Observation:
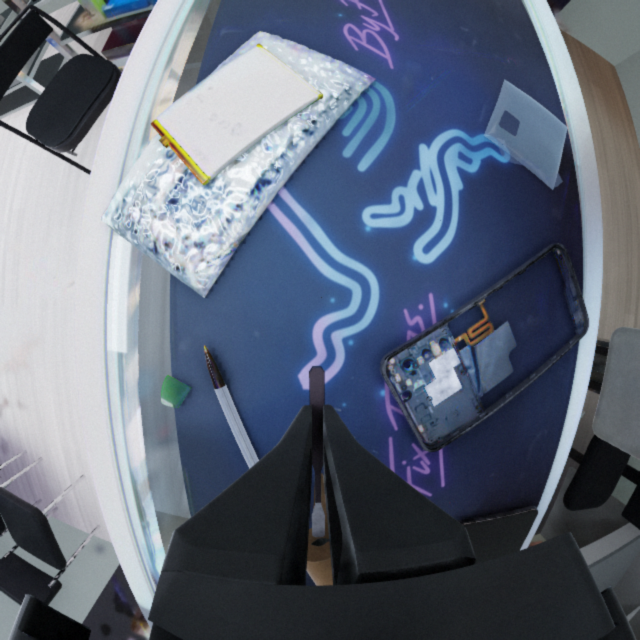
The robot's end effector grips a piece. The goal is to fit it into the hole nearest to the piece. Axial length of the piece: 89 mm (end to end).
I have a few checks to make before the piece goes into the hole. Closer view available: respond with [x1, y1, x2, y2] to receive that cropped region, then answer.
[260, 490, 360, 590]
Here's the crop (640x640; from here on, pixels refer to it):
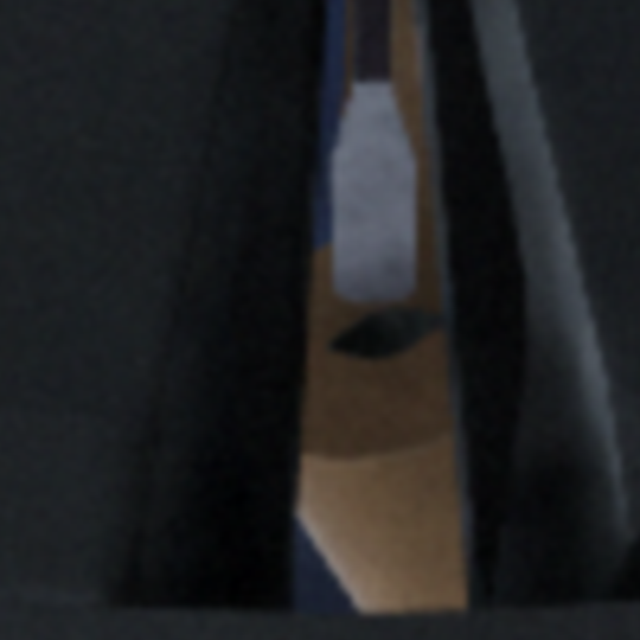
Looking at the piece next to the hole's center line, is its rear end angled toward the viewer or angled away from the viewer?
toward
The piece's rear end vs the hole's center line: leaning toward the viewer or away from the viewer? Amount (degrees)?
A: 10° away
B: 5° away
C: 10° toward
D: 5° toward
C
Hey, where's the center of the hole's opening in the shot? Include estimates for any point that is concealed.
(386, 332)
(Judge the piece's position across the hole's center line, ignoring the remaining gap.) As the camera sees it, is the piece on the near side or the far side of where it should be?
the far side
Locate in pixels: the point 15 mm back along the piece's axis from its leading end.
(373, 173)
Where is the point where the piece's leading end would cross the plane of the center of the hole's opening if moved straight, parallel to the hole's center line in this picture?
(382, 315)
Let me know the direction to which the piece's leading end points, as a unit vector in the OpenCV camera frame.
[0.00, 0.98, 0.17]
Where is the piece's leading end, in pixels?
(375, 300)
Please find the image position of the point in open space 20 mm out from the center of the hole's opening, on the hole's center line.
(294, 158)
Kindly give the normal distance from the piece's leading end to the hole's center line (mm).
2.1
